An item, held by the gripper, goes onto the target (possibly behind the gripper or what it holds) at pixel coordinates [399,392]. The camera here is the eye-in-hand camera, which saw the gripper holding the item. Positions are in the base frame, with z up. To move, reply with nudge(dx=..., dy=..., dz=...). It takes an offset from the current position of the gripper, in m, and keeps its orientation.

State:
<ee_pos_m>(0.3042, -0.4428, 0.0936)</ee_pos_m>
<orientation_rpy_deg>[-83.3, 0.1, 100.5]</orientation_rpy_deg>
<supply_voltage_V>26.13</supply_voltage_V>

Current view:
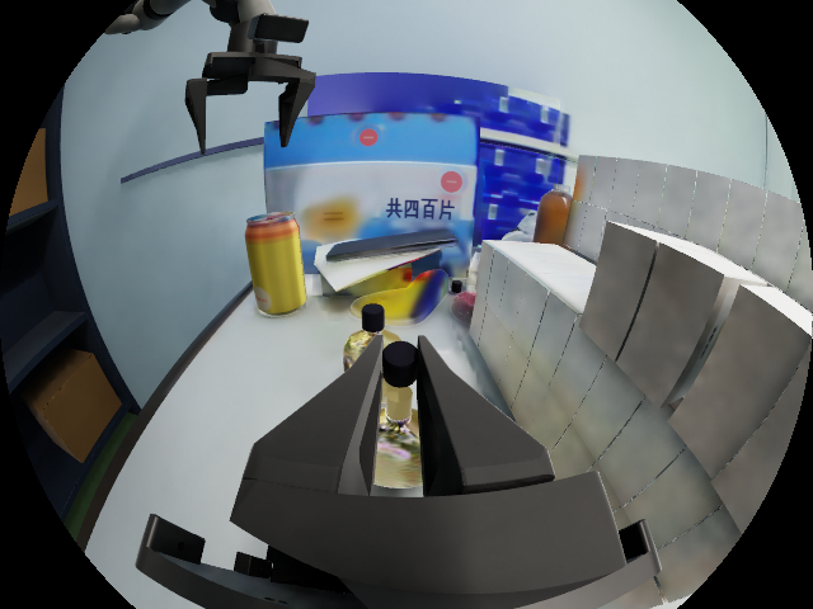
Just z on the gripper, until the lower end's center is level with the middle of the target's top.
nudge(dx=0.0000, dy=0.0000, dz=-0.0053)

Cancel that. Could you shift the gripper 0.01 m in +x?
nudge(dx=0.0100, dy=0.0000, dz=0.0000)
